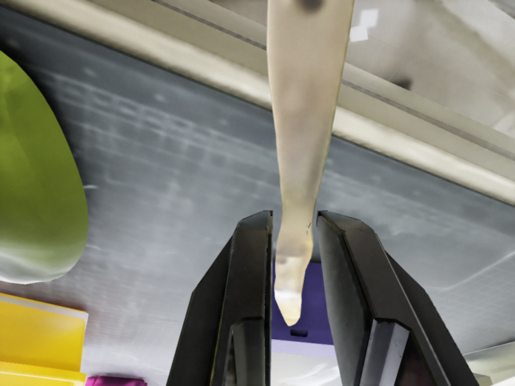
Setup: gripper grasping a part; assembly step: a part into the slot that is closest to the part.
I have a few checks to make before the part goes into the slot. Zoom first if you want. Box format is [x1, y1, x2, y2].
[240, 280, 340, 380]
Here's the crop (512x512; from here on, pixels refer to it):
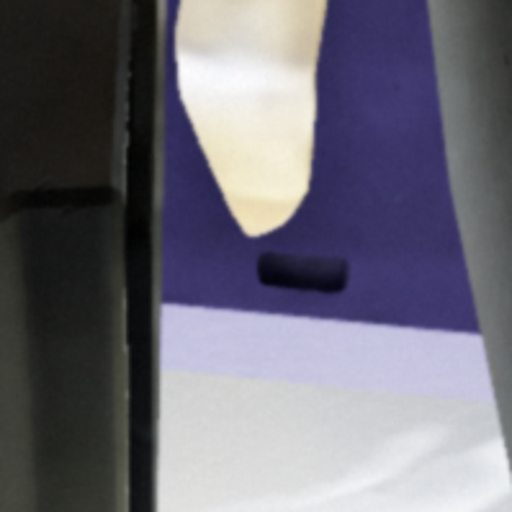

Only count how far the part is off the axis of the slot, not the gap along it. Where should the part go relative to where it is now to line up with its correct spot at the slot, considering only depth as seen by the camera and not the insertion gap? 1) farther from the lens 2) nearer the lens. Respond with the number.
1

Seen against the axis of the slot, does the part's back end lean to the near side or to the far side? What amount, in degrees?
1 degree to the far side

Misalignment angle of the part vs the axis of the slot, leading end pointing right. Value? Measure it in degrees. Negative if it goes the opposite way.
1

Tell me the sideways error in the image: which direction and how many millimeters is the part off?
Left, 5.5 mm
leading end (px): (254, 233)
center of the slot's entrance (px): (303, 273)
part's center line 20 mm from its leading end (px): (261, 149)
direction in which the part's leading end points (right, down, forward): [0.04, 0.67, 0.74]
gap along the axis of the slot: 19.9 mm
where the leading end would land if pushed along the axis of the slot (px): (245, 301)
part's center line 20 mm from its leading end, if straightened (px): (265, 152)
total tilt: 1 degree
